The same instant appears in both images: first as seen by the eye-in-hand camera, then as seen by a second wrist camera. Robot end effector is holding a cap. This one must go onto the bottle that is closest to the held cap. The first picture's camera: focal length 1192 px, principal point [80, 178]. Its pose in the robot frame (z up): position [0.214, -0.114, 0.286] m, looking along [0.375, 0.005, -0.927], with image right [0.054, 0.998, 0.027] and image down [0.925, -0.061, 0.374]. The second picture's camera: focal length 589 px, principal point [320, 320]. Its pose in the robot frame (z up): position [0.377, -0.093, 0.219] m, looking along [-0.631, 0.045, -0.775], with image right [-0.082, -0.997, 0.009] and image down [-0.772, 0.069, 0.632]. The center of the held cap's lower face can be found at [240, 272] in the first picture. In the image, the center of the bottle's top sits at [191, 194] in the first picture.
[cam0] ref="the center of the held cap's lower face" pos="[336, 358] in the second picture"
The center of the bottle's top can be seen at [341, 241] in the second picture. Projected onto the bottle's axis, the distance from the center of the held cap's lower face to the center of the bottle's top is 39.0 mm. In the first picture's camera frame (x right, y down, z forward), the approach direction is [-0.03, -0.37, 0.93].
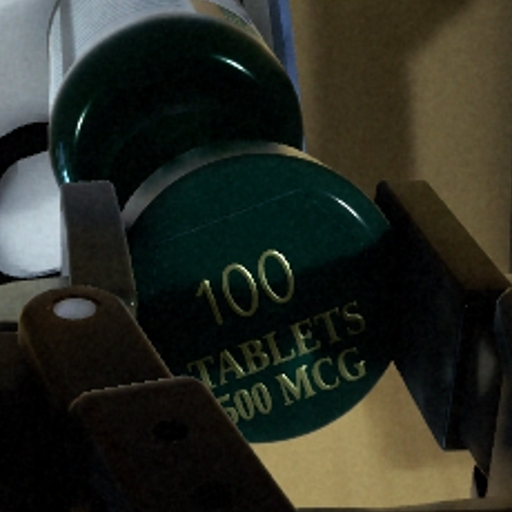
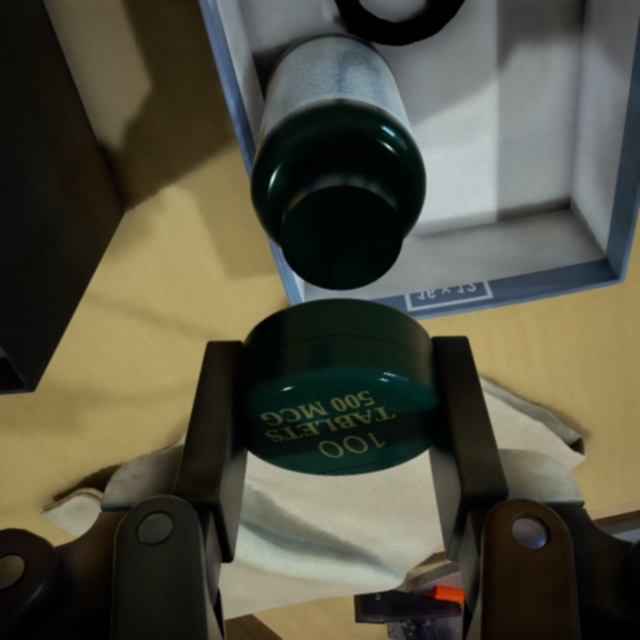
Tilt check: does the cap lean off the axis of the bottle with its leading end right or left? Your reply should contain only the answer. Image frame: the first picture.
Left
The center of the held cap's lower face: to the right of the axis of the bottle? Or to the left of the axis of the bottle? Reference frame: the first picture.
Right
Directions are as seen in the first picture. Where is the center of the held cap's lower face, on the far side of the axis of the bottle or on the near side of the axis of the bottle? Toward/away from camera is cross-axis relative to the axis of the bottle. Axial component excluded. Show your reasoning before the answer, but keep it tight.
The first picture: leading end at [240, 272], bottle at [191, 194]
The second picture: leading end at [336, 358], bottle at [341, 241]
Let g be the gap along the axis, d the offset away from the first picture's camera, and s the offset to the right in the first picture
s ≈ 3.6 mm
In the first picture it looks 12.9 mm out along the axis: 0.4 g + 0.92 d - 0.02 s = 12.9
In the second picture it looks 23.7 mm out along the axis: 0.53 g - 0.82 d + 0.22 s = 23.7
Solving: g = 38.9 mm, d = -2.8 mm
Answer: Near side
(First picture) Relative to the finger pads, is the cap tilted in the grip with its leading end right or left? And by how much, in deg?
1° right
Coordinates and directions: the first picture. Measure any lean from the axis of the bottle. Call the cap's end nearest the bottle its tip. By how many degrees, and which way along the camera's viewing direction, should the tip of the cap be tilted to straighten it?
12° toward the camera
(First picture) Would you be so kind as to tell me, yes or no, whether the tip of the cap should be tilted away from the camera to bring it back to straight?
No
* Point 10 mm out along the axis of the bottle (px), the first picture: [198, 216]
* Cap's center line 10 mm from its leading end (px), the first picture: [251, 289]
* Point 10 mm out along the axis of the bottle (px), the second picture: [343, 263]
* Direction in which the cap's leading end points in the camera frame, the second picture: [-0.01, -0.78, 0.62]
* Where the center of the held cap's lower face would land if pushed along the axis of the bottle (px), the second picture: [332, 254]
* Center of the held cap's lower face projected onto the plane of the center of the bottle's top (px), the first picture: [206, 173]
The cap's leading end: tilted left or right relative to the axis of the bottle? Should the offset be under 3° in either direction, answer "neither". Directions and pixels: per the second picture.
neither
